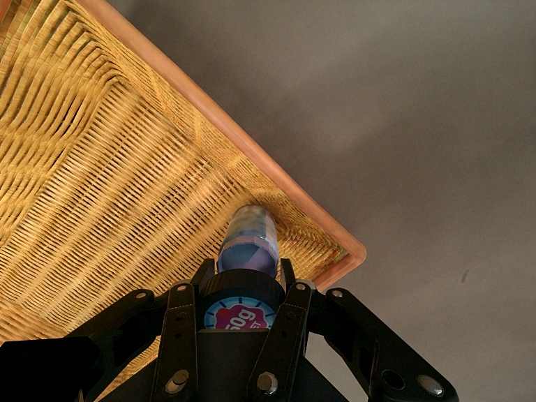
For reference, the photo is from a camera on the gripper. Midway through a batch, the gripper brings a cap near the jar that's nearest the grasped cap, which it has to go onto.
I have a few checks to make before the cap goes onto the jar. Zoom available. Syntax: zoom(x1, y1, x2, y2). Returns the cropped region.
zoom(140, 210, 310, 380)
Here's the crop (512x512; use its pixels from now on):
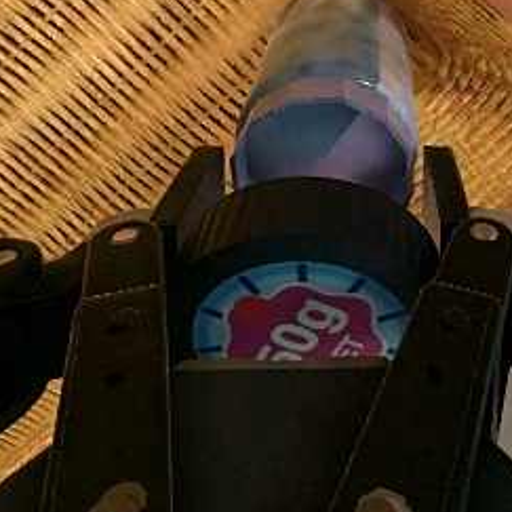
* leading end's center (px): (311, 276)
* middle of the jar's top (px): (322, 178)
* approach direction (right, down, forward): [-0.01, -0.32, 0.95]
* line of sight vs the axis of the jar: 37.8°
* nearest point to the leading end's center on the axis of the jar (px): (309, 274)
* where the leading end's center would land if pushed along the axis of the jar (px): (324, 180)
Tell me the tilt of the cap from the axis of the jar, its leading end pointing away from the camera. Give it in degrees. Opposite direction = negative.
-4.6
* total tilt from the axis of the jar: 4.7°
